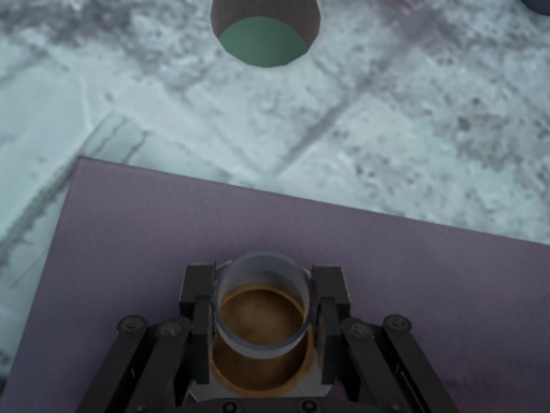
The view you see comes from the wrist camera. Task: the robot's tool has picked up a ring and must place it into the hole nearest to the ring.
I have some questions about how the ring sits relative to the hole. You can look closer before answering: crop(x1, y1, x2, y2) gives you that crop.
crop(110, 153, 370, 413)
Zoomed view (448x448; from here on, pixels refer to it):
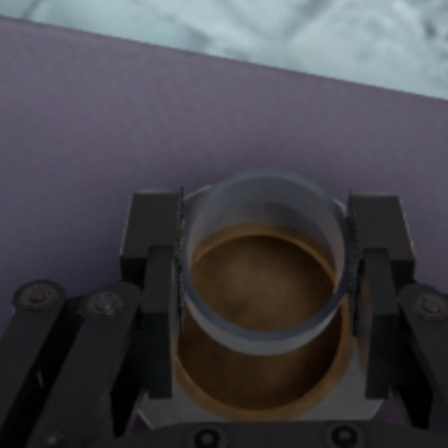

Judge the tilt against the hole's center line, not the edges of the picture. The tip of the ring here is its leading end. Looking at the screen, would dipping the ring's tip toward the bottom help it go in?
No

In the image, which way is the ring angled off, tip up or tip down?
Tip down

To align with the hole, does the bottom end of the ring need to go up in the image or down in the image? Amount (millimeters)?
down, 9 mm

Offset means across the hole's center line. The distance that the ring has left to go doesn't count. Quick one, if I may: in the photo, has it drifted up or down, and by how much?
Up, 9 mm
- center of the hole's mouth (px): (259,321)
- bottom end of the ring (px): (263,271)
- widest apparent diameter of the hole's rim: 184 px
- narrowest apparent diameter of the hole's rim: 178 px
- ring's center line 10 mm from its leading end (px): (265,257)
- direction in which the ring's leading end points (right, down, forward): [-0.05, 0.40, 0.91]
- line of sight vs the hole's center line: 3°

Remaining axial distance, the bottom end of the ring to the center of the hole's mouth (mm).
Hard to tell from nearly end-on: probably 0 to 14 mm. A side view would help.
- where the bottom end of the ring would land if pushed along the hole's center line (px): (262,273)
